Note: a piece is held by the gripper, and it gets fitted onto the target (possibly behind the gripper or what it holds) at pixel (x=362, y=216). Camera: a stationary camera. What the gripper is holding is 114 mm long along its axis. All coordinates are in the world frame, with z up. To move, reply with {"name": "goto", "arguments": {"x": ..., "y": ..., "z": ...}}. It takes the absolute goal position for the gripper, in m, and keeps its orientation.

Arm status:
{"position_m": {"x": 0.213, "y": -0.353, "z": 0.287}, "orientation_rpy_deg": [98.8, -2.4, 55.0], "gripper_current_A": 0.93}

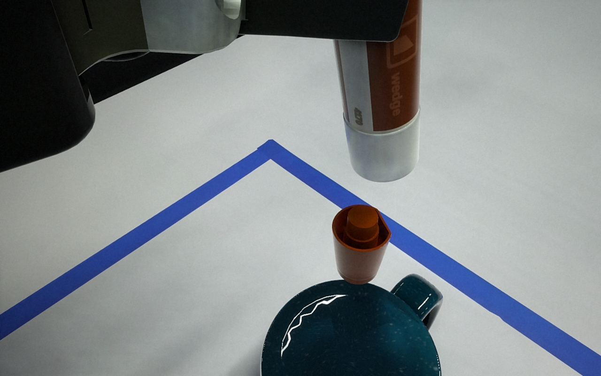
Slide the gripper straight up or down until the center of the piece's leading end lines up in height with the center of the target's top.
{"name": "goto", "arguments": {"x": 0.213, "y": -0.353, "z": 0.264}}
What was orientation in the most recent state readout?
[98.8, -2.4, 55.0]
